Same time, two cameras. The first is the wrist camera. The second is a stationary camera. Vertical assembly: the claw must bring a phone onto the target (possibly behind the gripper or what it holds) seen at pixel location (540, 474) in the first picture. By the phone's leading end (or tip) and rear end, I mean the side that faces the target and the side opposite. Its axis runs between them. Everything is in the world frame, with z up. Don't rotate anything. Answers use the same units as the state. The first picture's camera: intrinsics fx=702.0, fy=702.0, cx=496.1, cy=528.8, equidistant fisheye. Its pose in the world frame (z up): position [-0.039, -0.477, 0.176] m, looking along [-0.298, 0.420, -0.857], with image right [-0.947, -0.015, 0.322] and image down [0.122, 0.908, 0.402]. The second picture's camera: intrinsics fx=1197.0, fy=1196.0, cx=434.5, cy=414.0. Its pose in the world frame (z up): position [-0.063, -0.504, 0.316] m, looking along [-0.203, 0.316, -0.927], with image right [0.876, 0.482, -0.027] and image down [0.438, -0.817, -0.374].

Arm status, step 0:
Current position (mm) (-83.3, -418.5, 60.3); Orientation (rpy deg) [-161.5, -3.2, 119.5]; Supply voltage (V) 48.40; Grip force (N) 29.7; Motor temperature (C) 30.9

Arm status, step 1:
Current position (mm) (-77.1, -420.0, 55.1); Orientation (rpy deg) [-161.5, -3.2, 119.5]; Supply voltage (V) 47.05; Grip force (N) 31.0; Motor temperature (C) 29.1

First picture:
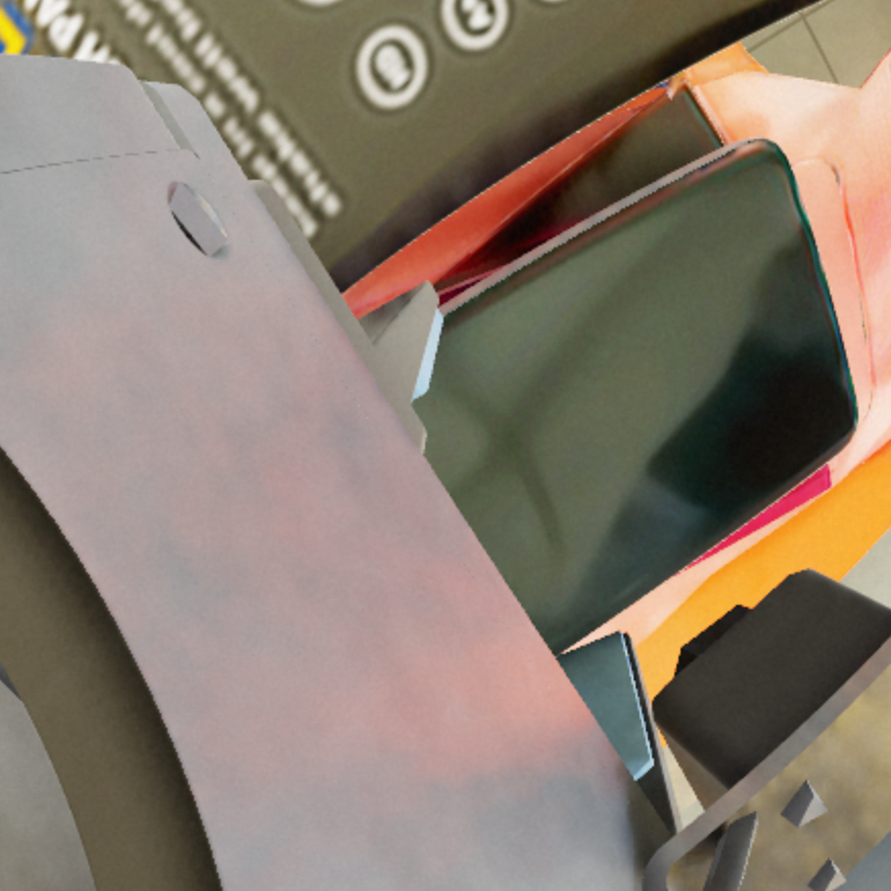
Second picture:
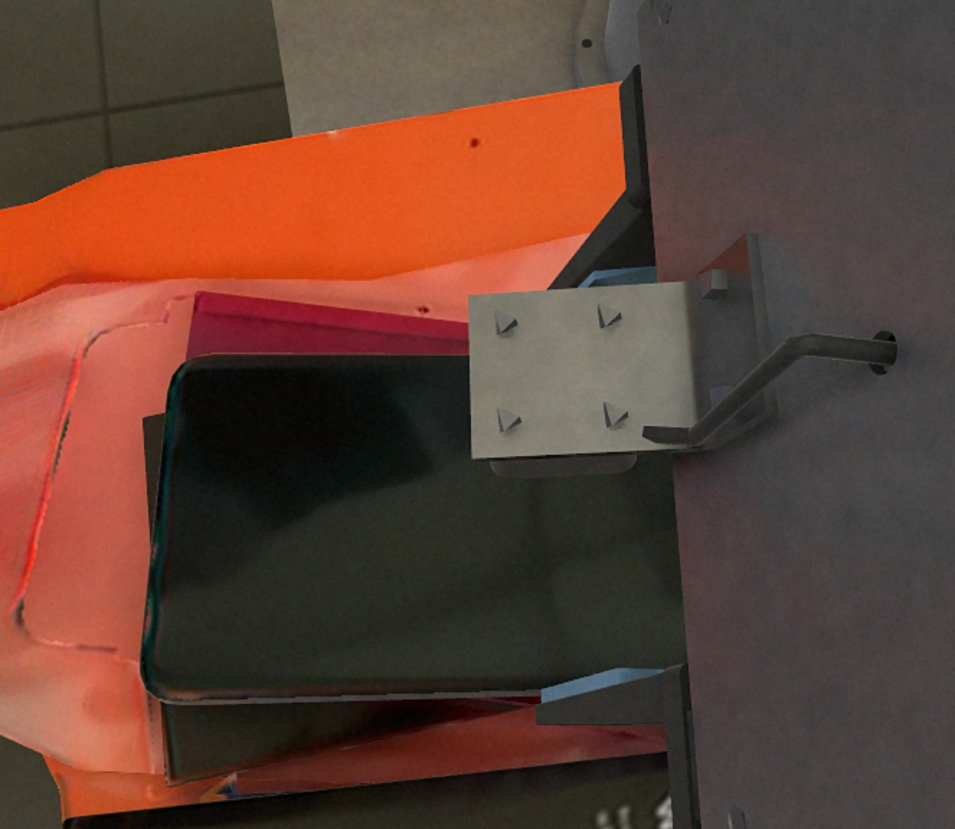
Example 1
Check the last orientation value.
[-161.5, -3.2, 119.5]

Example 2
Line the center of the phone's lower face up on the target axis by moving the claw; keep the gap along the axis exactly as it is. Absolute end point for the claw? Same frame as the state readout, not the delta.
(-79.4, -411.3, 55.1)

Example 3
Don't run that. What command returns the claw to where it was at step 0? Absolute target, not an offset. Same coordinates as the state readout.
(-83.3, -418.5, 60.3)

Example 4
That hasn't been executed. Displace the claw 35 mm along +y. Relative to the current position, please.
(0.0, 35.0, 0.0)
